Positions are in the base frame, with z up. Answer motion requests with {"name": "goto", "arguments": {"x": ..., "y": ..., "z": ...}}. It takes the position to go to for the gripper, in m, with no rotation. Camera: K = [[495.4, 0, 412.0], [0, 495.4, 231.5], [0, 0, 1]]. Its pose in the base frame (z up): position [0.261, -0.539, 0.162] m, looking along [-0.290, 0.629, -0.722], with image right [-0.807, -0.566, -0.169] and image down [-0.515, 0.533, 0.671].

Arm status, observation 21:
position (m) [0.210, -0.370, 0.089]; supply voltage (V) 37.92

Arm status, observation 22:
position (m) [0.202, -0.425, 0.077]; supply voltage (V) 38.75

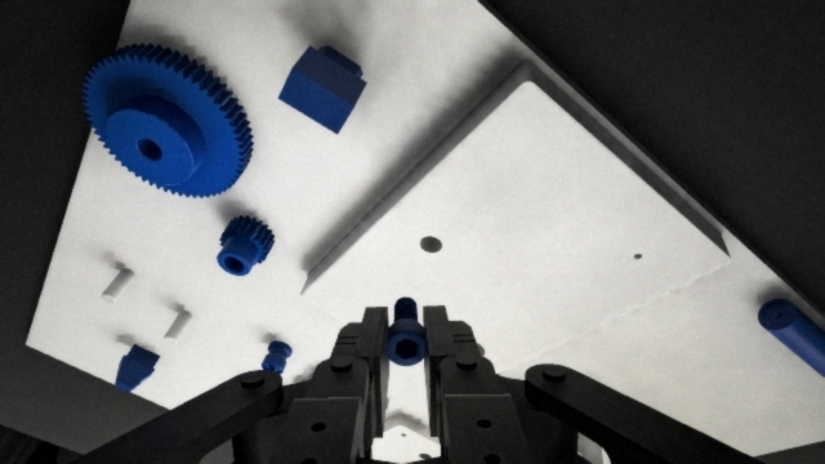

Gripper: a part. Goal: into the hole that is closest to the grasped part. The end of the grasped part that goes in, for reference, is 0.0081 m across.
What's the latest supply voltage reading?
38.75 V
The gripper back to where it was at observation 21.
{"name": "goto", "arguments": {"x": 0.210, "y": -0.370, "z": 0.089}}
